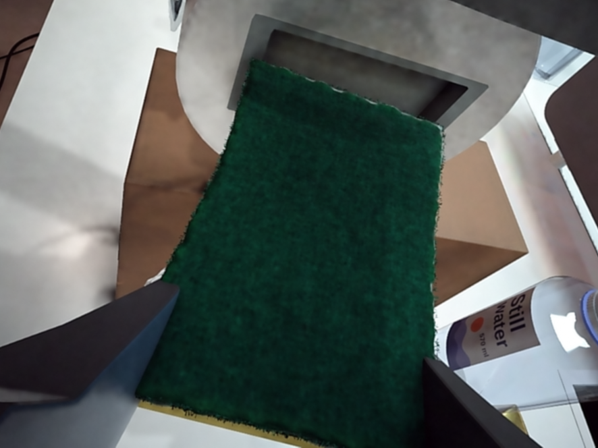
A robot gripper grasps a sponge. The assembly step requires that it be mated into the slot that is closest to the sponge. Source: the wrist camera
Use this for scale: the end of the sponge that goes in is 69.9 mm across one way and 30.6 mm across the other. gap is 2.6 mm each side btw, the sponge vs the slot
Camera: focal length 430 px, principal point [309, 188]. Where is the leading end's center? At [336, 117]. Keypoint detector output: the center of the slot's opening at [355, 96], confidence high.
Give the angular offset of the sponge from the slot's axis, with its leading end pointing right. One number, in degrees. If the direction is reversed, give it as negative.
14

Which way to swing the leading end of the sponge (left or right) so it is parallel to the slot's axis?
Left

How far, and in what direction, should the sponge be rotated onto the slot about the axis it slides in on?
6 degrees clockwise

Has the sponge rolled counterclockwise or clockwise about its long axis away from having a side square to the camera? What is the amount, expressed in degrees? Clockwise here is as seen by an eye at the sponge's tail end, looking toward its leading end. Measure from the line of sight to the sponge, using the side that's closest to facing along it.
10 degrees clockwise

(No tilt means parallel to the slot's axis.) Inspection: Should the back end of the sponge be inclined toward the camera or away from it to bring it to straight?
The back end should be inclined 5° away from the camera.

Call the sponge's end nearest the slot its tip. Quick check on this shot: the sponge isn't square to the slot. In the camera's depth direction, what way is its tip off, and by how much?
Away from the camera, 5°

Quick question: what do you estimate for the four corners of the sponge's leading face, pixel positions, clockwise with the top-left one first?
[251, 52], [445, 122], [405, 170], [238, 113]

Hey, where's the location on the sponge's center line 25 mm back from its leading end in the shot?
[325, 172]

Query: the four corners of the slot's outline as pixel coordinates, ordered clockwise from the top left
[274, 27], [469, 87], [414, 145], [243, 106]

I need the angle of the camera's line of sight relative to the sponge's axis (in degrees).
46

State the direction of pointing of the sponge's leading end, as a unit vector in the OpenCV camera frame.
[0.19, -0.80, 0.56]

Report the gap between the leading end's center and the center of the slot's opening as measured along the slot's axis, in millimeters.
7.7

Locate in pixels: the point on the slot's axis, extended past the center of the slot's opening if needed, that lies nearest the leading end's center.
[358, 112]

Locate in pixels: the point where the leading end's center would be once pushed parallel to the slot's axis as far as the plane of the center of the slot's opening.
[334, 101]
